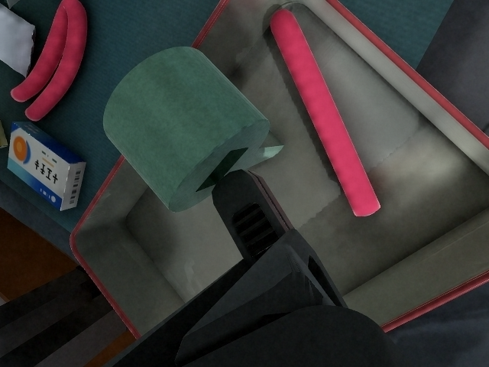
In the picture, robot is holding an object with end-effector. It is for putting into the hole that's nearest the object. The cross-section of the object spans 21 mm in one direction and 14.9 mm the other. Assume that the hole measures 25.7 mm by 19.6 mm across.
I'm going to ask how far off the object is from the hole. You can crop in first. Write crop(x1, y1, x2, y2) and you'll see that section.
crop(150, 120, 290, 260)
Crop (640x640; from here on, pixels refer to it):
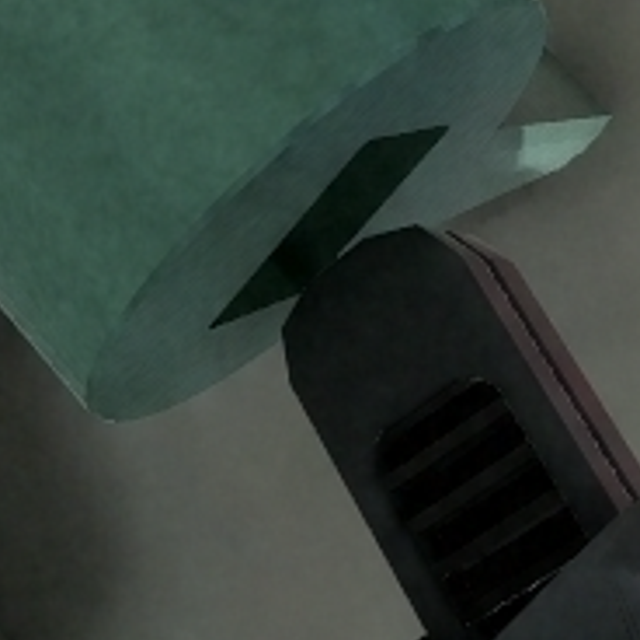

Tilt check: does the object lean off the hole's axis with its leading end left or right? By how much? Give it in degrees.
11° right

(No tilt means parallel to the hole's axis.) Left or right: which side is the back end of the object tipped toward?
Left

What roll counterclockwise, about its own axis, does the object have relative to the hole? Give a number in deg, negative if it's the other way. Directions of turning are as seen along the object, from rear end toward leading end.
-8

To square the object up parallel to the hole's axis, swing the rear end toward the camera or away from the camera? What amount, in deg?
7° away

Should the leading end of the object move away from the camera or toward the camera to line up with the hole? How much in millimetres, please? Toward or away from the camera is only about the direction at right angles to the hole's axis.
0 mm

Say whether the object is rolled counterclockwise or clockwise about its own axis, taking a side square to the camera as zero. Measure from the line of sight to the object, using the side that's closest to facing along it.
counterclockwise

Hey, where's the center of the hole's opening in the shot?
(332, 224)

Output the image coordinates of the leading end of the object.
(370, 262)

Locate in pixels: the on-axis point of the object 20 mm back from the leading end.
(474, 440)

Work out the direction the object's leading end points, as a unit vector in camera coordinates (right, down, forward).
[-0.50, -0.83, 0.27]

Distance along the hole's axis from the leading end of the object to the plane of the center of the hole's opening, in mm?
5 mm

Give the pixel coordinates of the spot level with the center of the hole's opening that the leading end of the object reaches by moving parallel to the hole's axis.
(334, 223)

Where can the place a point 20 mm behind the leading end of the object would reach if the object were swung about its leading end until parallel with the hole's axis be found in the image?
(509, 416)
